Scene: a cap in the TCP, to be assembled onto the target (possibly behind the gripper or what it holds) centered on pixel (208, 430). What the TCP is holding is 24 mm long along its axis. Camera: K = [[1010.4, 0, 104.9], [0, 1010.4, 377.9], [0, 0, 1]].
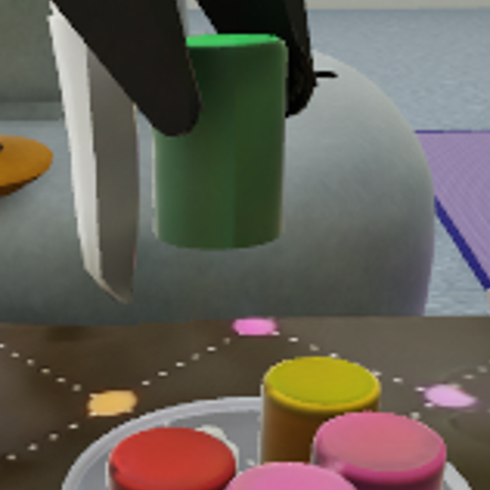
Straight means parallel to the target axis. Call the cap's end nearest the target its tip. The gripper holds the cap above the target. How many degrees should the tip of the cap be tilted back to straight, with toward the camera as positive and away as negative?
-4°
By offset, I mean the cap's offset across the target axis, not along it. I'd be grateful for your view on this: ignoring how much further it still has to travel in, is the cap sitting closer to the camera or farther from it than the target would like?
closer
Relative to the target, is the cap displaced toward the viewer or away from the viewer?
Toward the viewer
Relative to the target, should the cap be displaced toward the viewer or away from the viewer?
Away from the viewer
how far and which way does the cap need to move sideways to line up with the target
1 mm left
